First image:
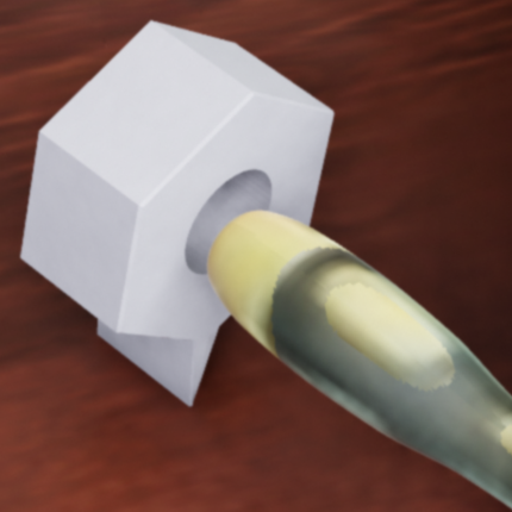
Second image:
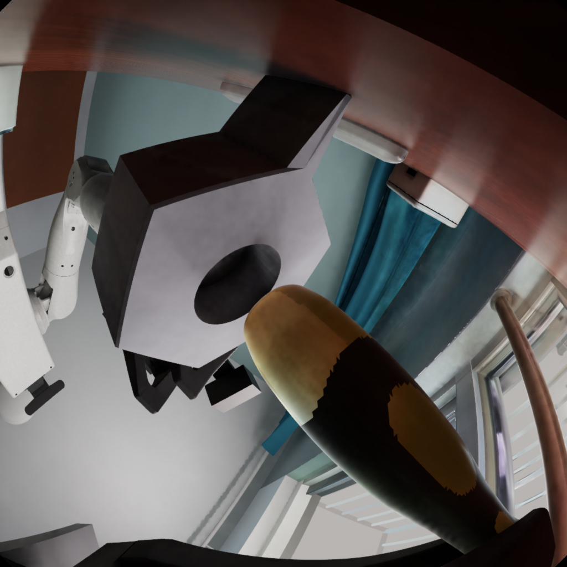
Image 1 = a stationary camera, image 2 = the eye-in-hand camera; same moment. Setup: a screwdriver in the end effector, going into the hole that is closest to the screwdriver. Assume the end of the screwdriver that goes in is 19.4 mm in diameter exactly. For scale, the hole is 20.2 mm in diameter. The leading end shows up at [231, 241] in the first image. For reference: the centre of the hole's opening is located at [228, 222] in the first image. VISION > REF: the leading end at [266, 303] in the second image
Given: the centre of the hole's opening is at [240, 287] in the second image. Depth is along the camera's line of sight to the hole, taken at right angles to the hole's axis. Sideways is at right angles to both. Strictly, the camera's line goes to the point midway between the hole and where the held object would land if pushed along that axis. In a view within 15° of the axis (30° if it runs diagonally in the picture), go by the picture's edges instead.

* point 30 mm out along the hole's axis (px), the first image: [361, 319]
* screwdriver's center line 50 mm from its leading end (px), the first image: [445, 405]
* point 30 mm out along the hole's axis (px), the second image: [349, 408]
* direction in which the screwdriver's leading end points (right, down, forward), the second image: [-0.64, -0.67, 0.38]
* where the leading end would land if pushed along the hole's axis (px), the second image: [253, 289]
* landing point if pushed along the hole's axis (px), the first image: [212, 227]
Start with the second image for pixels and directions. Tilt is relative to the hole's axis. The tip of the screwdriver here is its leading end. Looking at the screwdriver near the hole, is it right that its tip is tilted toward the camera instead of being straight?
Yes
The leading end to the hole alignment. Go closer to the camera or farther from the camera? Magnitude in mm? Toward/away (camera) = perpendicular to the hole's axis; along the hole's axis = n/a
closer, 3.7 mm
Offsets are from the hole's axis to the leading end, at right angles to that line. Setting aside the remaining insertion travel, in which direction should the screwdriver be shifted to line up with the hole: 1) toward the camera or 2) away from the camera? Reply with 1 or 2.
1
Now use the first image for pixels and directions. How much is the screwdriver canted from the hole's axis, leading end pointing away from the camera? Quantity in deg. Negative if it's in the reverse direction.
6
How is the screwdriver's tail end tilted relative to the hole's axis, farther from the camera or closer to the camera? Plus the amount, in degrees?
closer, 6 degrees
